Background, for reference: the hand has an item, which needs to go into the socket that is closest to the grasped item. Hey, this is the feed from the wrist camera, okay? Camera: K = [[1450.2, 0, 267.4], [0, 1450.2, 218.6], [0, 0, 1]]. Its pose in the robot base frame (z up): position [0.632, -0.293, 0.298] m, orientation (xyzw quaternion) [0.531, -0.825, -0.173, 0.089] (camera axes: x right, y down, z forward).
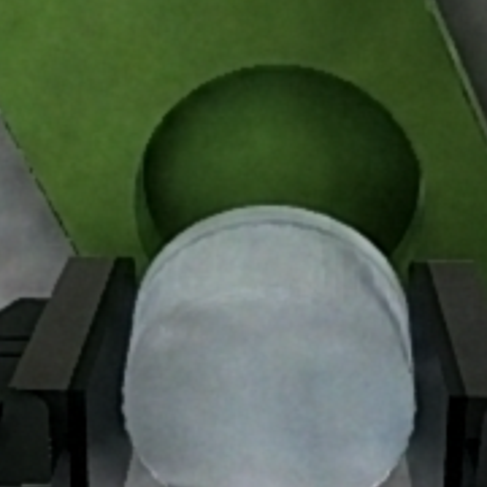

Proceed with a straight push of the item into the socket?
No. Swing the item's back end 6° closer to the camera, pivoting on its leading end. Move the item 6.0 mm closer to the camera. Then guide it straight in.
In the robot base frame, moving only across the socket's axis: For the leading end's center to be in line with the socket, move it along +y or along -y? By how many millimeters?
2.7 mm -y
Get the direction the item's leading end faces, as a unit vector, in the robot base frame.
[0.10, -0.04, -0.99]
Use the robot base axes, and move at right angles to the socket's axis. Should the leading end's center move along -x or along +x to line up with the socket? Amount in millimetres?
5.3 mm +x
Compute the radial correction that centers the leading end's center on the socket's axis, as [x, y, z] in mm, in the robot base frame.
[5.3, -2.7, 0.0]
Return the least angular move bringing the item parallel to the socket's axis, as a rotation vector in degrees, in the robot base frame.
[2, 6, 0]
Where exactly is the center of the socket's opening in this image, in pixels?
(278, 207)
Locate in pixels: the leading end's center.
(271, 328)
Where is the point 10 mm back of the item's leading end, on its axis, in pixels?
(268, 379)
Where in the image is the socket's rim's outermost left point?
(131, 195)
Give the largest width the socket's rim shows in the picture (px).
291
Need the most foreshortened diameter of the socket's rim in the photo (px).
273
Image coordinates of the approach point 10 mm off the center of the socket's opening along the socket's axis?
(276, 239)
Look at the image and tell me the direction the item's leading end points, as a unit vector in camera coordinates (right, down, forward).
[0.03, -0.48, 0.88]
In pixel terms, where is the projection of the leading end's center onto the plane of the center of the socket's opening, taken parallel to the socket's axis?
(276, 251)
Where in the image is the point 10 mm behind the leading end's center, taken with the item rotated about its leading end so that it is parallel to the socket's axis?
(267, 371)
